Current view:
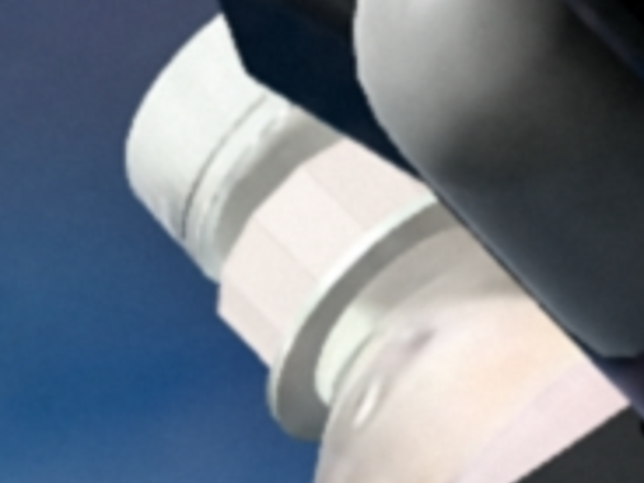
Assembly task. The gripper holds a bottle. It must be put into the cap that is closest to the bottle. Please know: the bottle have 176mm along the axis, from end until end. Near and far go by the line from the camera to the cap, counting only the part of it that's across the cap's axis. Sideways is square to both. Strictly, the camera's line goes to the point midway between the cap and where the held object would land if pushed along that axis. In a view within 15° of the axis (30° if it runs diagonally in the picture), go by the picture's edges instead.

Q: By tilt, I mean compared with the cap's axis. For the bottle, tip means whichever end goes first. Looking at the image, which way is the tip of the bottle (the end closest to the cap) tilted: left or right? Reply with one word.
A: left
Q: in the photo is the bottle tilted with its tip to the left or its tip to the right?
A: left
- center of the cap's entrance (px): (326, 171)
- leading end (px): (322, 229)
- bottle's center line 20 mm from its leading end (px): (426, 334)
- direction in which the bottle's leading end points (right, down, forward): [-0.61, -0.63, 0.48]
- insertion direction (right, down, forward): [-0.59, -0.65, 0.47]
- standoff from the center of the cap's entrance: 5.5 mm
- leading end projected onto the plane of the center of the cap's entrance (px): (295, 199)
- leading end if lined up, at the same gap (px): (353, 201)
